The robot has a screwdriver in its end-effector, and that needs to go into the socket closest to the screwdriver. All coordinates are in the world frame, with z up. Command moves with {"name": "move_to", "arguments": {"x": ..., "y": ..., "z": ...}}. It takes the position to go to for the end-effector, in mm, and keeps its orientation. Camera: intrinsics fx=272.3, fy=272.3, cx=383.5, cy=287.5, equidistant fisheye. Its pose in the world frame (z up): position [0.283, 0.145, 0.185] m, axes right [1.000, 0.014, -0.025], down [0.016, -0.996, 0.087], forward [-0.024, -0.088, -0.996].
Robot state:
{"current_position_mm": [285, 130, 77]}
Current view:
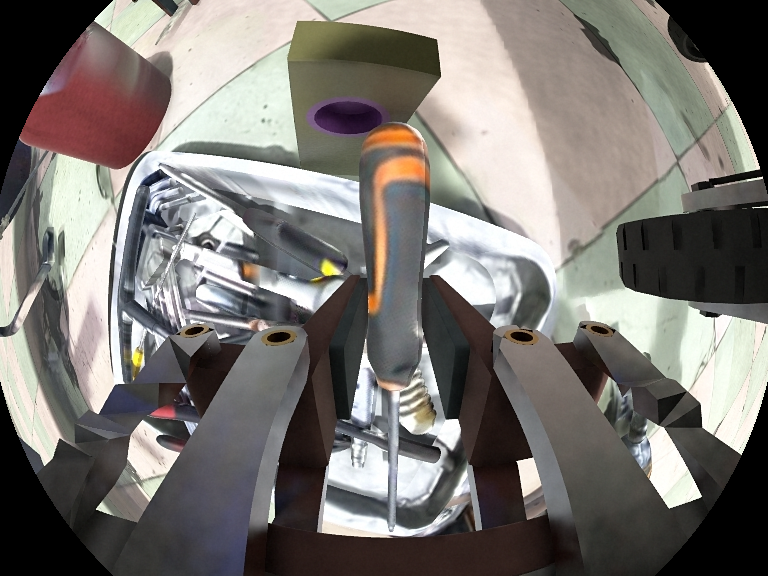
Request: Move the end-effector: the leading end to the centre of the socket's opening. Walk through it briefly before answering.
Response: Now at [285, 130, 77]
Move by [-19, 4, -1]
x: 285 - 19 = 266
y: 130 + 4 = 134
z: 77 - 1 = 76
=> {"name": "move_to", "arguments": {"x": 266, "y": 134, "z": 76}}
